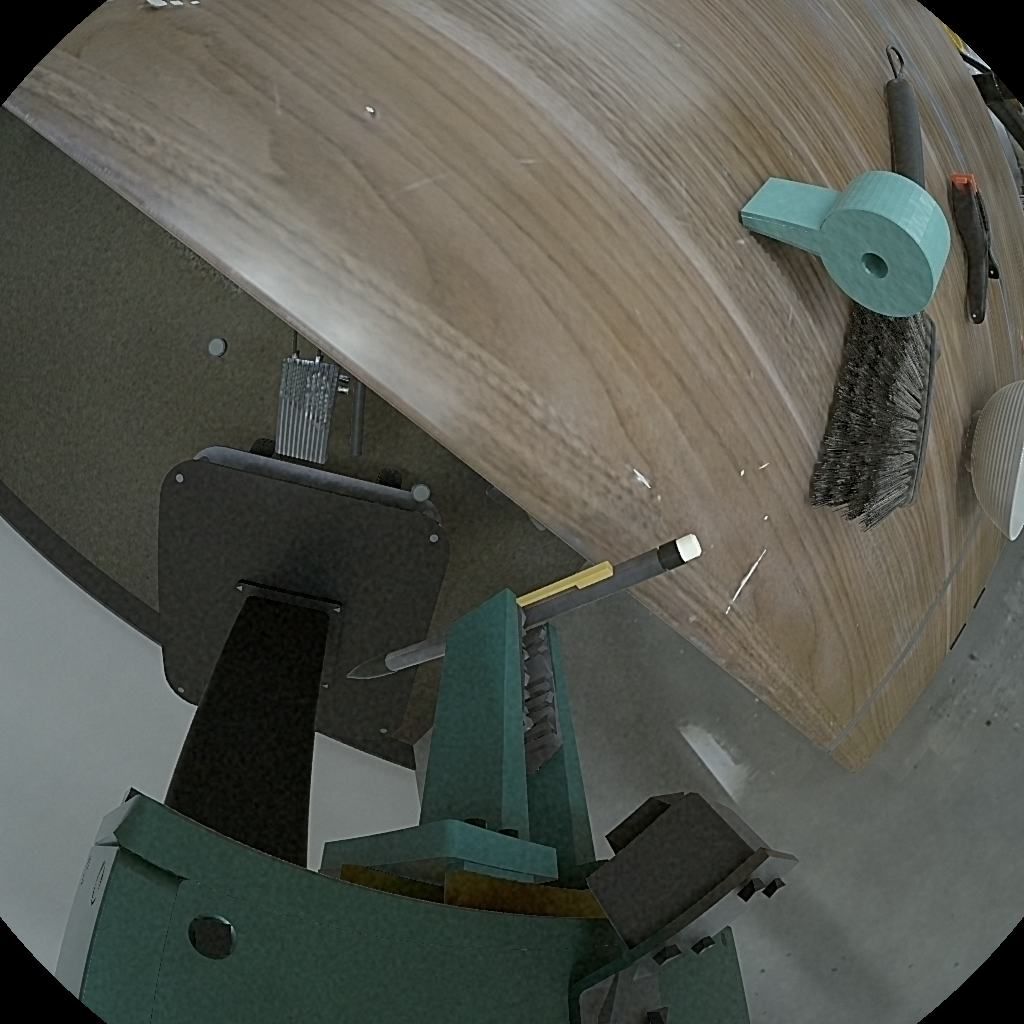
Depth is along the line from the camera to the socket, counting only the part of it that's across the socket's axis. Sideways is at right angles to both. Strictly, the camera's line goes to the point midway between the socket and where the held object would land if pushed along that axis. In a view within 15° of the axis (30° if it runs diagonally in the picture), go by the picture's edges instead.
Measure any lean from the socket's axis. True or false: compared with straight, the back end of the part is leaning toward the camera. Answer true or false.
false
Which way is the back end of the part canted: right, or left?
It's canted left.
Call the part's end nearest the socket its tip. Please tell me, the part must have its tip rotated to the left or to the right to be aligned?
To the left.
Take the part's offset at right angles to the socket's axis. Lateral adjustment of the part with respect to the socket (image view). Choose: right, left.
Left
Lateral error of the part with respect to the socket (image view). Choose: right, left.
Right
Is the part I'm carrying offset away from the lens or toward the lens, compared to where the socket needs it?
It's offset away from the lens.
